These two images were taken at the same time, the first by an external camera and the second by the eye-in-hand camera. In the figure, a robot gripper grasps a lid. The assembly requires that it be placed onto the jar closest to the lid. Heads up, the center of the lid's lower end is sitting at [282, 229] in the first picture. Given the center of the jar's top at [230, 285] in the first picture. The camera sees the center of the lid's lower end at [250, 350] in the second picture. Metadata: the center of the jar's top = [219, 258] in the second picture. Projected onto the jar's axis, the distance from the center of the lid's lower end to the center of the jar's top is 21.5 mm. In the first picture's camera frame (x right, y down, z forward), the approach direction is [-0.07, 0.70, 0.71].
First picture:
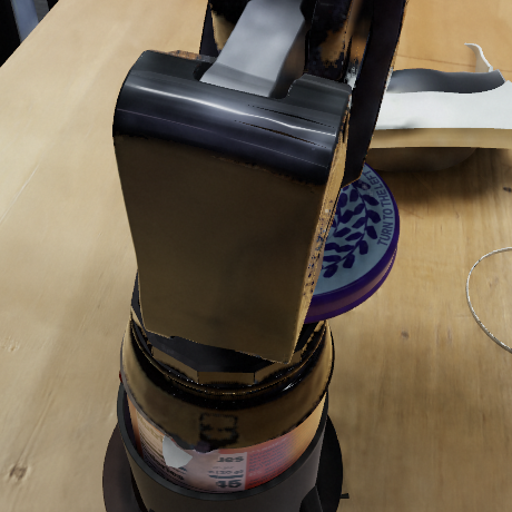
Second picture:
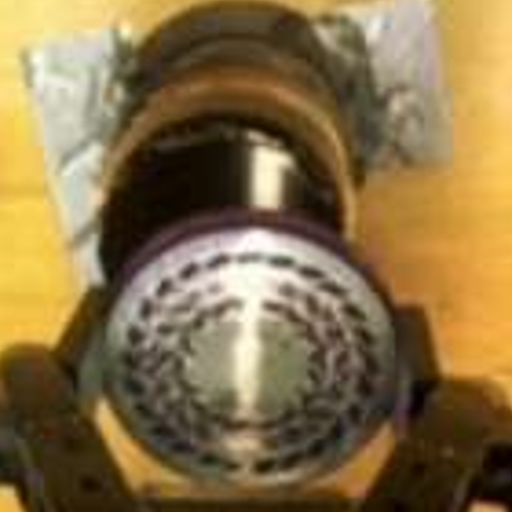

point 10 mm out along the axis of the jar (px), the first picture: [230, 265]
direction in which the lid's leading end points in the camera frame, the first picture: [-0.05, 0.71, 0.70]
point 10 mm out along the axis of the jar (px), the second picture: [216, 275]
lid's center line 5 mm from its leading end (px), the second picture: [249, 361]
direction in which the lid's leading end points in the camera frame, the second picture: [-0.01, -0.28, 0.96]
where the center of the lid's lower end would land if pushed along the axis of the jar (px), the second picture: [252, 308]
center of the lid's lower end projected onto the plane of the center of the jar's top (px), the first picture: [277, 274]
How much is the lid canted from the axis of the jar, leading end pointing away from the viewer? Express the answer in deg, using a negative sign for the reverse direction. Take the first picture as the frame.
0
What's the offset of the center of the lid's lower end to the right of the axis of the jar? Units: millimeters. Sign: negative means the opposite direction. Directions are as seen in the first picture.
14.3
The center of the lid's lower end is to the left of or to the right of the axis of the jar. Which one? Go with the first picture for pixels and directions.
right
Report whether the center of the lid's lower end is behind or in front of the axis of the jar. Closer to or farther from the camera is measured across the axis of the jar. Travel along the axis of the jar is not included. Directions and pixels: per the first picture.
behind
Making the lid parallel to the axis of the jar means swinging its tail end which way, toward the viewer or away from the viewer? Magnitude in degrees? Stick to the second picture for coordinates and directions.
away, 2°
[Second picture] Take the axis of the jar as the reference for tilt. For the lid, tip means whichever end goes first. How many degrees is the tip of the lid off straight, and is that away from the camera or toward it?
2°, away from the camera
